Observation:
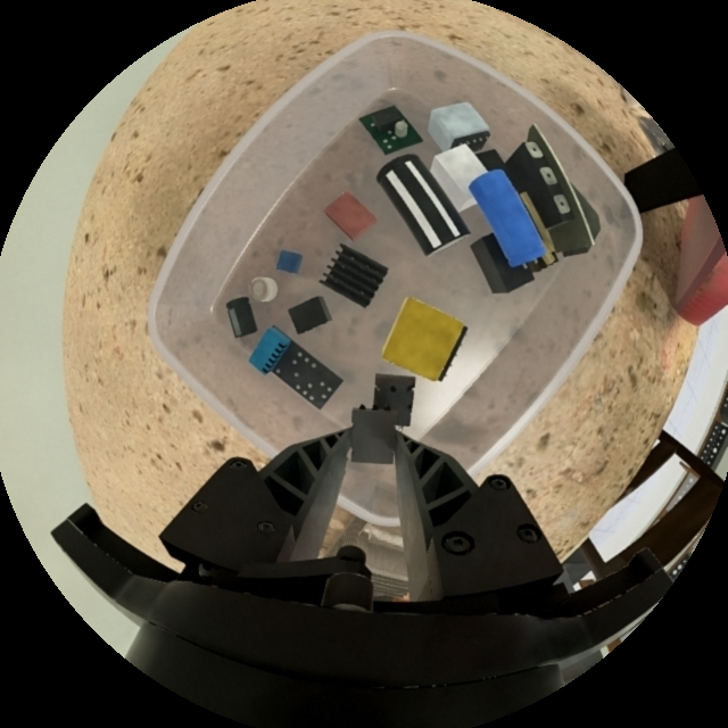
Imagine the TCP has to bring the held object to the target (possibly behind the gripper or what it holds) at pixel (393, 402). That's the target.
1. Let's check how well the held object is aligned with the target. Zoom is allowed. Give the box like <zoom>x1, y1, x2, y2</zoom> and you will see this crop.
<zoom>290, 360, 430, 500</zoom>
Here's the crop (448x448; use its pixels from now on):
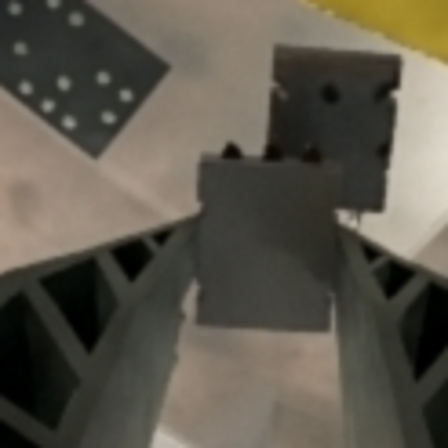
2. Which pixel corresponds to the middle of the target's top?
(330, 136)
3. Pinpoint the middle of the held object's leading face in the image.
(268, 239)
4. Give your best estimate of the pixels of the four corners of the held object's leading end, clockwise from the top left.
(202, 152), (341, 159), (329, 318), (198, 311)
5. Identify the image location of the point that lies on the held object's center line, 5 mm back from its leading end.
(266, 252)
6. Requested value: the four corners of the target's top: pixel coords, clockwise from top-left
(271, 51), (404, 62), (384, 215), (260, 205)
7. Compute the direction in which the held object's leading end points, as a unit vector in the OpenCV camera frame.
[0.08, -0.13, 0.99]
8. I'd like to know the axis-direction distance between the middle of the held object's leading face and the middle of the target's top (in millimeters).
13.1 mm
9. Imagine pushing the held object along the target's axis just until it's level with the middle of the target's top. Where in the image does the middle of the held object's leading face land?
(273, 199)
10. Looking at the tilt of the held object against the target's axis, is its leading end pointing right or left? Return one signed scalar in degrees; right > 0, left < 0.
-1
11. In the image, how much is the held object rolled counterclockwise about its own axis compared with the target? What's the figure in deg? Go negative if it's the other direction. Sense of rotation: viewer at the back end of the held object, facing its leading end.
2
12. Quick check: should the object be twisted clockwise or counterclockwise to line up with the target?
clockwise
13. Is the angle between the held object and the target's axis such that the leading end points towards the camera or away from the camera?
Away
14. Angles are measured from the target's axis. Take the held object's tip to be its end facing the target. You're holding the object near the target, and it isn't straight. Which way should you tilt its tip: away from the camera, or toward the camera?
toward
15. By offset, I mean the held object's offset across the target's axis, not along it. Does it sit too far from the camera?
Yes.
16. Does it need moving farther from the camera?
No.
